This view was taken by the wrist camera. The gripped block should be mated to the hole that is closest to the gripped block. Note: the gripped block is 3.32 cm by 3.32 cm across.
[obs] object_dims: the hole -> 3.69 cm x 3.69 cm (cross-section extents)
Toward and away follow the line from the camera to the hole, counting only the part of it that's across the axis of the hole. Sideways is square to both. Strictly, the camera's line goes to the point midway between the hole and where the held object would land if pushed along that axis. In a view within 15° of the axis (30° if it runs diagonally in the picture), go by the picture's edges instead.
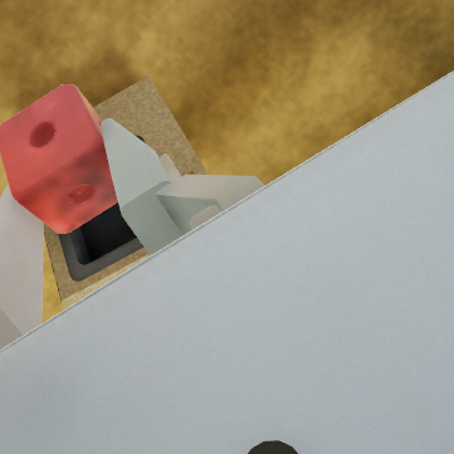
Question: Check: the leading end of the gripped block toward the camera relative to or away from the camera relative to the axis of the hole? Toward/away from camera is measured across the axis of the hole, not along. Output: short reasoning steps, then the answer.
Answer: Leading end at (87, 180), hole at (108, 202)
Gap along the axis ≈ 13.4 mm
Pushed straight in, it lands at (101, 196)
Its miss has a component of 9.2 px away from the camera
Scale that way ≈ 2.13 px/mm
Offset = 9.2 / 2.13 = 4.3 mm
Answer: away

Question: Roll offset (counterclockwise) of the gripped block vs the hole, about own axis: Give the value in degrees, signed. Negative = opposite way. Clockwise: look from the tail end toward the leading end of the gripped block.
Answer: 3

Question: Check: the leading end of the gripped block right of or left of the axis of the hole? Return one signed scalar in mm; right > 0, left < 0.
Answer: -0.4

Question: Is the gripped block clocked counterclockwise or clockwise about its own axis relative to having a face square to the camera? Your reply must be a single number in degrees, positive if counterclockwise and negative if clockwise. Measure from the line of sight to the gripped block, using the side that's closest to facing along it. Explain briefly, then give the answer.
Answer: Across its leading end, its midline runs from (50, 203) to (124, 157)
Square to the camera, that would run from (55, 212) to (118, 149)
So it's rolled about 16° clockwise
Answer: -16

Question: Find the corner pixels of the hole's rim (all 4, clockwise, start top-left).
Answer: (56, 188), (133, 144), (170, 219), (80, 268)

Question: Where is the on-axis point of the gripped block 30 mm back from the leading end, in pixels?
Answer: (46, 138)

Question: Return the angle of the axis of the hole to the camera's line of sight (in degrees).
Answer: 35°

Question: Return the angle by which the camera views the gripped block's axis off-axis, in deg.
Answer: 39°
